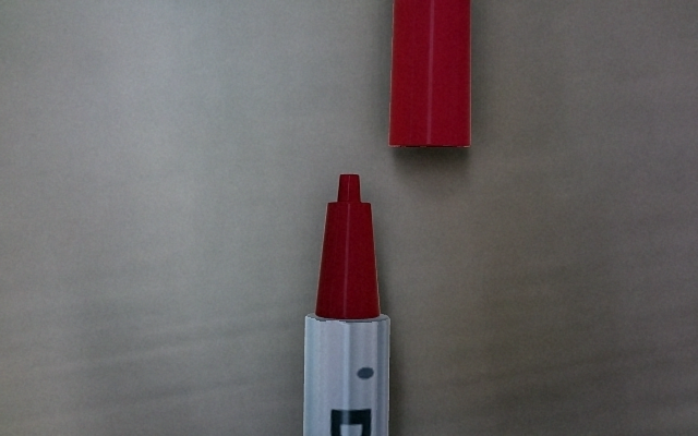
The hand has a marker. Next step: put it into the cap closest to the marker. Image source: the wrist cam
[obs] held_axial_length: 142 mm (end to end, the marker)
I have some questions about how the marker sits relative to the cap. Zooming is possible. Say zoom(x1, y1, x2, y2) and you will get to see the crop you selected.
zoom(140, 30, 530, 420)
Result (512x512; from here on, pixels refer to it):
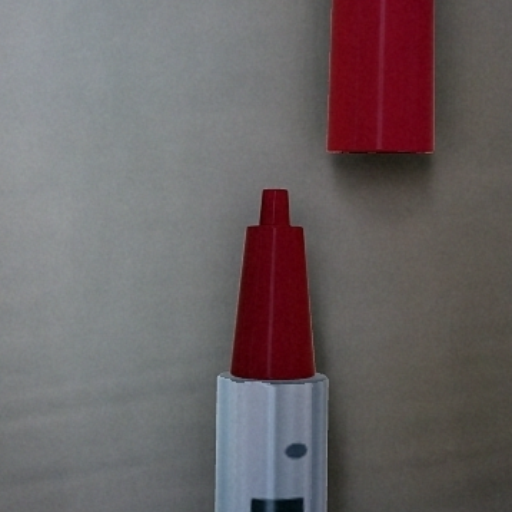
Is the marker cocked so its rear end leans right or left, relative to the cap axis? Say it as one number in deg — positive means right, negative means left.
0.0
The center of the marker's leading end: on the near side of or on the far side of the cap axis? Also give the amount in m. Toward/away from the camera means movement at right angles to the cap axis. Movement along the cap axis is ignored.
Hard to tell from this view: somewhere between 0.027 m to the near side and 0.010 m to the near side. A closer look or another angle would help.
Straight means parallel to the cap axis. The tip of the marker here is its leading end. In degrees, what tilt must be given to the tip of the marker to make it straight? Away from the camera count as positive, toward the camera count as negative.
-5.8°
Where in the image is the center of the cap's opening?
(380, 152)
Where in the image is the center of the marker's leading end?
(275, 189)
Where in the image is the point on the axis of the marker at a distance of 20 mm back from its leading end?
(273, 334)
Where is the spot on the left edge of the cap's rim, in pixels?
(333, 152)
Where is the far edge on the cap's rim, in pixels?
(377, 153)
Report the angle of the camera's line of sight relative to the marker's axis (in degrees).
85.6
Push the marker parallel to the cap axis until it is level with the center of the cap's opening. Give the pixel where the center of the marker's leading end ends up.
(275, 149)
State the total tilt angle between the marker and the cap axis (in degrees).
5.8
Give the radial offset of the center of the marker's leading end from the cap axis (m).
0.023
